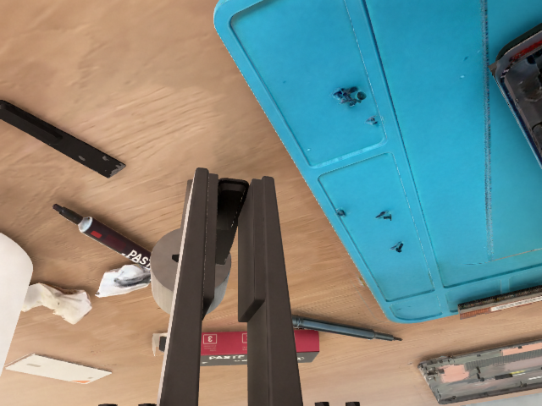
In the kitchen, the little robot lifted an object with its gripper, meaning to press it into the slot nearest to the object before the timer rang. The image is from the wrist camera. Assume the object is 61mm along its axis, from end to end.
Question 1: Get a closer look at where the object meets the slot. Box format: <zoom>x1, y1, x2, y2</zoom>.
<zoom>140, 170, 330, 360</zoom>
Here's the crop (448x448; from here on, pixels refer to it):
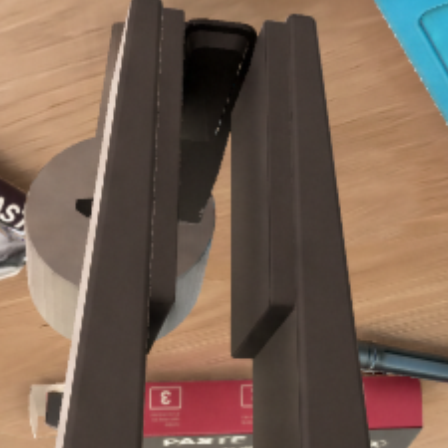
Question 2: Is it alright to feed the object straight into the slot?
Not yet. Tilt the object's tail end 4.9 degrees left and 4.2 degrees to the far side, pivoting on its leading end. Move the object 7.0 mm left and 10.4 mm to the far side. Then slide it straight in.
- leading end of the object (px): (157, 224)
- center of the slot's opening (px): (121, 209)
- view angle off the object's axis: 26.9 degrees
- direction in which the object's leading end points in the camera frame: [-0.27, 0.55, 0.79]
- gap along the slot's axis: 13.3 mm
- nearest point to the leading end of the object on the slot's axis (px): (124, 172)
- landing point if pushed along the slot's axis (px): (152, 259)
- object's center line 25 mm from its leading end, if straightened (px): (168, 146)
